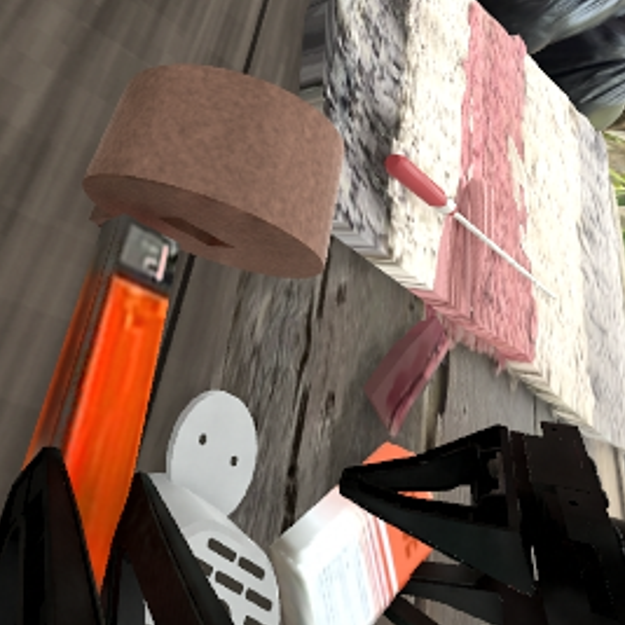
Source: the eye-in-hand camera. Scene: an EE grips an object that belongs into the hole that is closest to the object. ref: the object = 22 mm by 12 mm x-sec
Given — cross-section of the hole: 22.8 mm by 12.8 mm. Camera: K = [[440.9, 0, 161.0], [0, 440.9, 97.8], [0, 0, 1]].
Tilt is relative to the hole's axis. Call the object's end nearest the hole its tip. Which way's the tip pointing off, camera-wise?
Away from the camera.
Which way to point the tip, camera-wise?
Toward the camera.
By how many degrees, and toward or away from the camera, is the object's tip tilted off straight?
12 degrees, away from the camera.
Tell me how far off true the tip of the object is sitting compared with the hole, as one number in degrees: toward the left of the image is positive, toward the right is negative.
6°
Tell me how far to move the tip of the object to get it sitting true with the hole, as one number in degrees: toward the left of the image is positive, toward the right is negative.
-6°
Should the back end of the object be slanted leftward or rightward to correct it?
It should be slanted leftward.
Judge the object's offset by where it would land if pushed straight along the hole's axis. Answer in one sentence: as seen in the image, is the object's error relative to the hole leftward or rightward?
Its error is leftward.
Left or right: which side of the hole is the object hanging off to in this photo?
left
